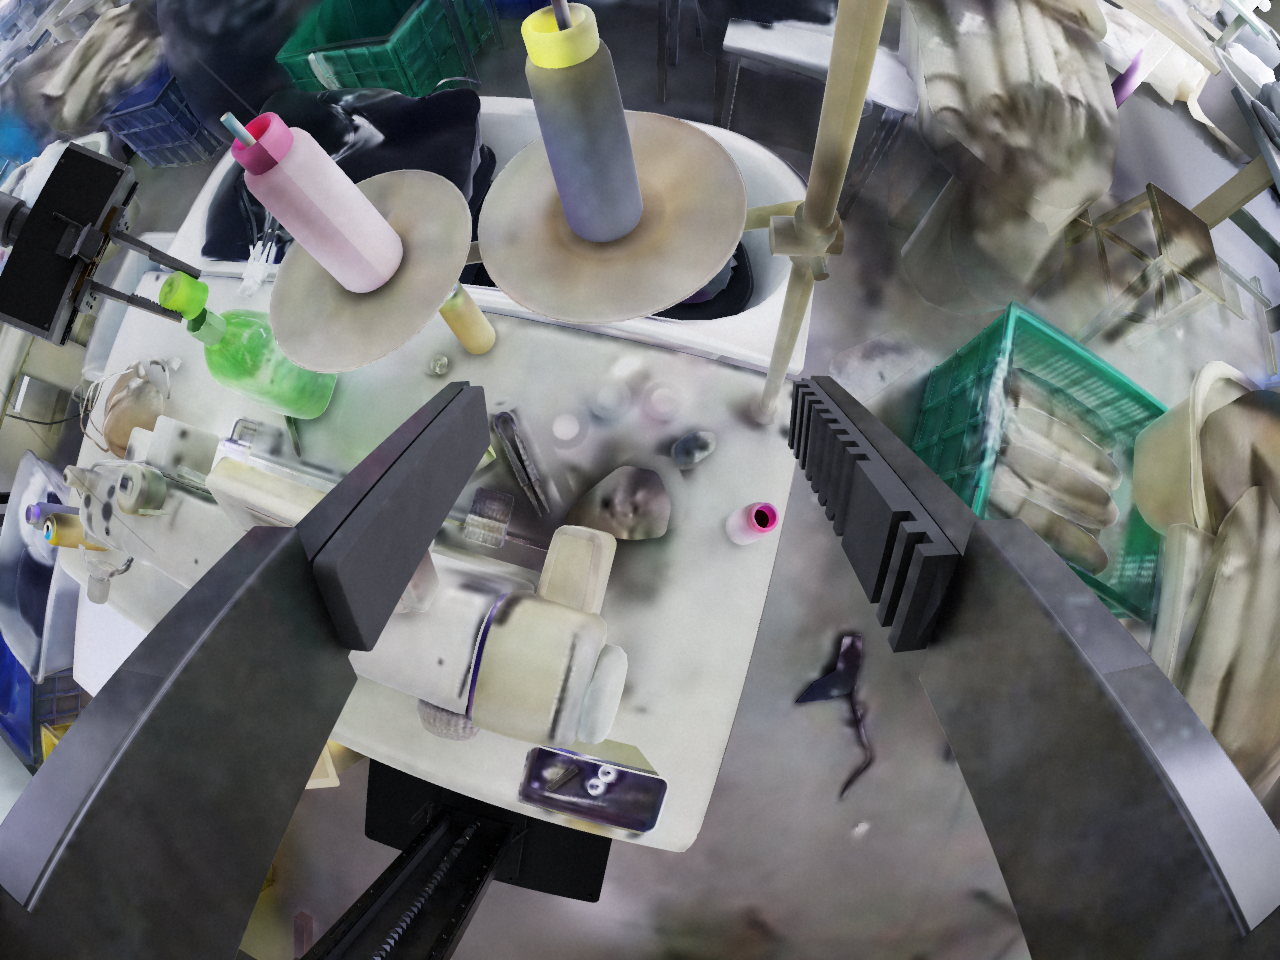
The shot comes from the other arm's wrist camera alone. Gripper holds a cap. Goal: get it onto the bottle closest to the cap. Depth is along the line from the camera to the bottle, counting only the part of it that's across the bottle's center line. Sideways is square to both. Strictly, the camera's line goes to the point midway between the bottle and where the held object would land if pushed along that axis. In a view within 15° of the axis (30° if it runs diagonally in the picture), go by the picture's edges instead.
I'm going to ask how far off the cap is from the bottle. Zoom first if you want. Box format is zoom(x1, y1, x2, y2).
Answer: zoom(150, 250, 250, 350)
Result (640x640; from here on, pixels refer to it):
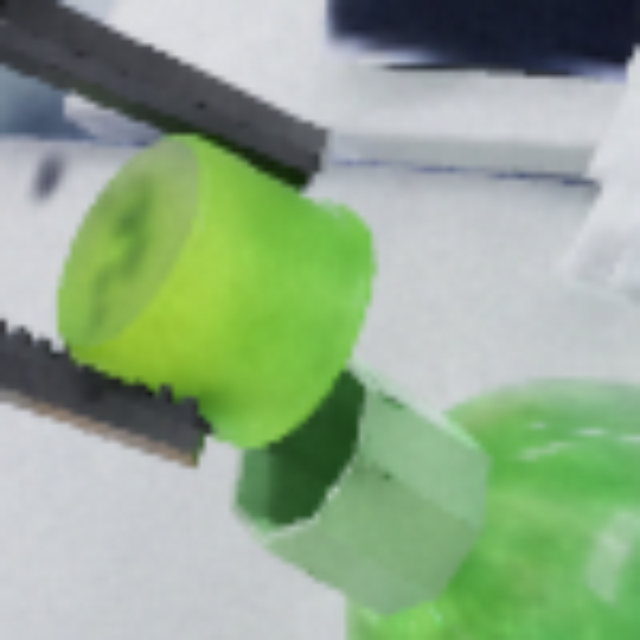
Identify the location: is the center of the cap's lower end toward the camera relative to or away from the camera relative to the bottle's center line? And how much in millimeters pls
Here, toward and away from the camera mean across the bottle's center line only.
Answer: 2.1 mm toward
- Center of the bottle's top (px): (299, 445)
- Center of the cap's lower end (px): (290, 328)
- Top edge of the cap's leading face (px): (357, 212)
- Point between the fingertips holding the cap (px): (254, 298)
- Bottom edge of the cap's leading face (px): (224, 445)
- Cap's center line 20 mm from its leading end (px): (199, 270)
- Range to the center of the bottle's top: 57.1 cm
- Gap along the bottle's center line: 14.7 mm
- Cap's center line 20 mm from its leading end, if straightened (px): (201, 270)
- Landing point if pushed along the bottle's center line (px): (352, 369)
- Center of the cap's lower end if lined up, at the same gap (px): (236, 406)
